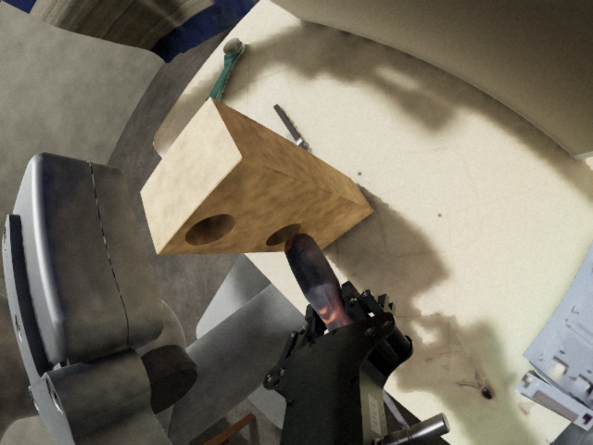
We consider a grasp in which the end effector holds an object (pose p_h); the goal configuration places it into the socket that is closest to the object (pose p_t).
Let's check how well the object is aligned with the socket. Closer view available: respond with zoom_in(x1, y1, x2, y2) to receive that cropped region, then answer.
zoom_in(210, 190, 370, 350)
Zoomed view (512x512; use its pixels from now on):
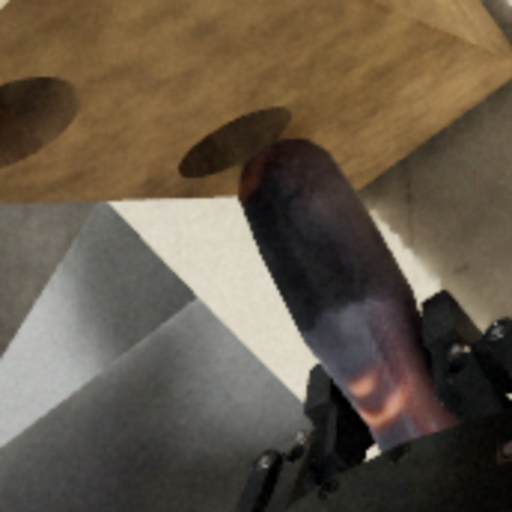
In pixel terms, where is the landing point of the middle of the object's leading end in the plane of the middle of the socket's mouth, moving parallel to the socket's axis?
[266, 146]
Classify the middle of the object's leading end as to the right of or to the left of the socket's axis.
right
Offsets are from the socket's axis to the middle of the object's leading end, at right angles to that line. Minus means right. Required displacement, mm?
6.3 mm
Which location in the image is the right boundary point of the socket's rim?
[291, 112]
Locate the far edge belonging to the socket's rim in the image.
[245, 160]
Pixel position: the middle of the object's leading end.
[268, 149]
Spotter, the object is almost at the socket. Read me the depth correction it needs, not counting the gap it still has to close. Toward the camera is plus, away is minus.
+13.4 mm
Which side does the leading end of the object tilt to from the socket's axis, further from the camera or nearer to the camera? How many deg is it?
further, 1°
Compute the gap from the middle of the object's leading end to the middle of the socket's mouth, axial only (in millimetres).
0.9 mm
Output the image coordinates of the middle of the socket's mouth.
[235, 143]
